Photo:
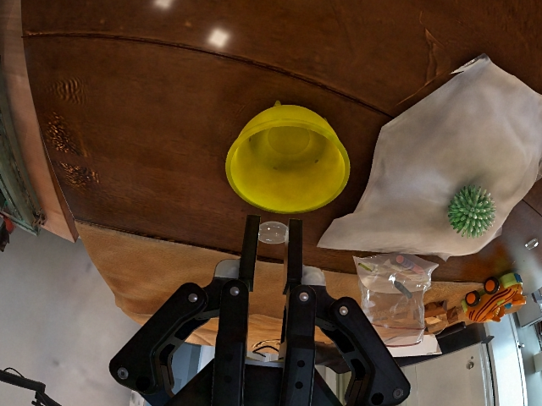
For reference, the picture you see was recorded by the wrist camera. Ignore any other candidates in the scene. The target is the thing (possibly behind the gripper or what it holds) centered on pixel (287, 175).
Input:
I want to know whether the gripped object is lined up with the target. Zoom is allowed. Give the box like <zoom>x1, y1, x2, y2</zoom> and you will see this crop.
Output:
<zoom>110, 50, 380, 320</zoom>
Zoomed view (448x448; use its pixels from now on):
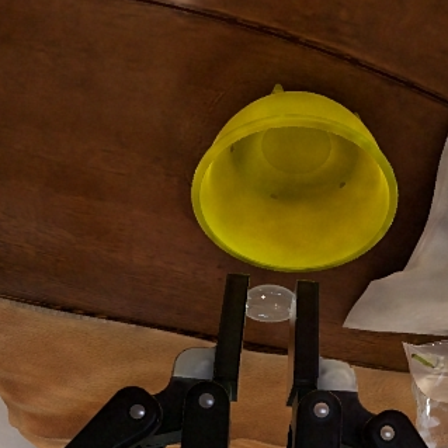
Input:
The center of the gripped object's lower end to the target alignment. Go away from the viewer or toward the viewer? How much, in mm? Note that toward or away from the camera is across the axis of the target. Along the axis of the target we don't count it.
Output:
Toward, 34 mm
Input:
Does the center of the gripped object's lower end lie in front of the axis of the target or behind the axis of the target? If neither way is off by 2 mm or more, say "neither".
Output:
Behind
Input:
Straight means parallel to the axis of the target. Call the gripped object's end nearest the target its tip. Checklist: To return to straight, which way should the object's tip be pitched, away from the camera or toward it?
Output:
The tip should be pitched 7.7° away from the camera.
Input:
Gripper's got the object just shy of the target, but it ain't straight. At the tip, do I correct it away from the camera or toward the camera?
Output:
Away
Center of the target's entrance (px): [294, 208]
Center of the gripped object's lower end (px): [270, 290]
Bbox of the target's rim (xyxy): [199, 127, 389, 268]
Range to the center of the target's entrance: 12.3 cm
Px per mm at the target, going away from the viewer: 2.6
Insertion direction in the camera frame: [0.05, -0.75, 0.66]
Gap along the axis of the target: 4 mm
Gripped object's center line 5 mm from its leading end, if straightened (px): [269, 302]
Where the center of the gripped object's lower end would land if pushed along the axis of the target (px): [271, 281]
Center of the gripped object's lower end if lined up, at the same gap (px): [294, 217]
